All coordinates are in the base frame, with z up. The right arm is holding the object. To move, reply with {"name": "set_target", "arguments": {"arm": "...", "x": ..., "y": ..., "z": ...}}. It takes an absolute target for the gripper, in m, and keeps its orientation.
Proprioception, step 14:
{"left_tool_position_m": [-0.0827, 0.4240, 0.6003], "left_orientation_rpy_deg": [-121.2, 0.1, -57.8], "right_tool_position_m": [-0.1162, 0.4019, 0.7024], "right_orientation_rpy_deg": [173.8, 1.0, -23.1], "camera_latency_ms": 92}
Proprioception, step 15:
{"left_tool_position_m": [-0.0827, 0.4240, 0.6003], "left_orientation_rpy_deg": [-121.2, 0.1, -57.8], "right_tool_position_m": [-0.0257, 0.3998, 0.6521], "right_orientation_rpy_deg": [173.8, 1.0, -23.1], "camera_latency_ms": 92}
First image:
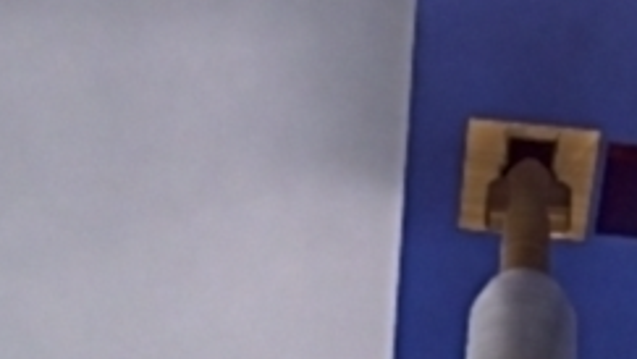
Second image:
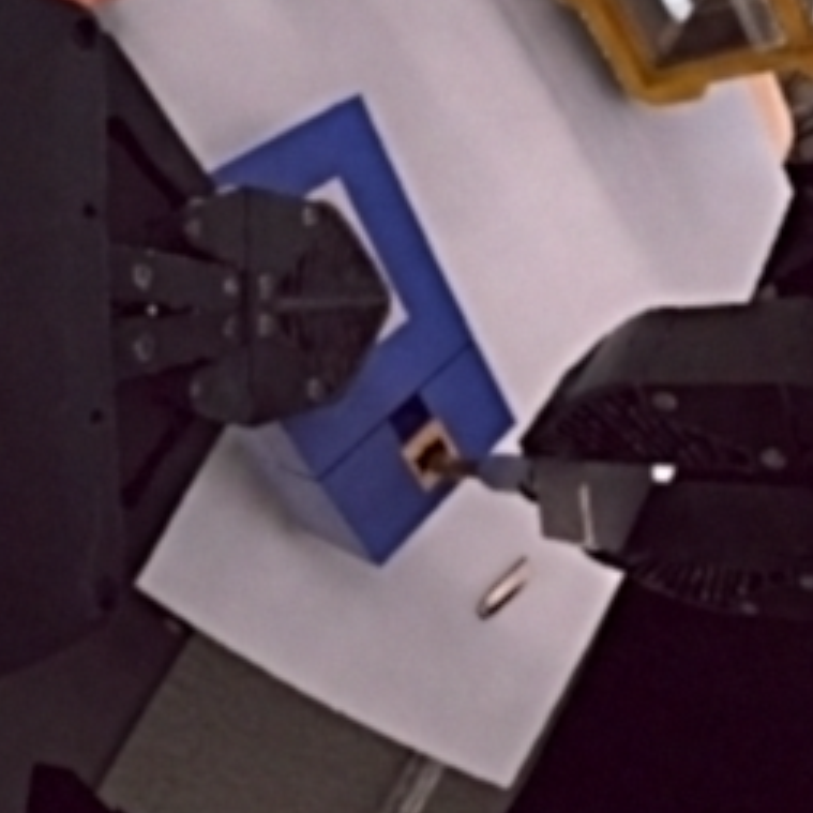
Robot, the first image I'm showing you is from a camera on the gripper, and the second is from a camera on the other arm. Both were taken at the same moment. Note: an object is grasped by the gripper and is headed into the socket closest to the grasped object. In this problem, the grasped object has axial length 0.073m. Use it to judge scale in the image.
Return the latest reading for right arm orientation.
[173.8, 1.0, -23.1]
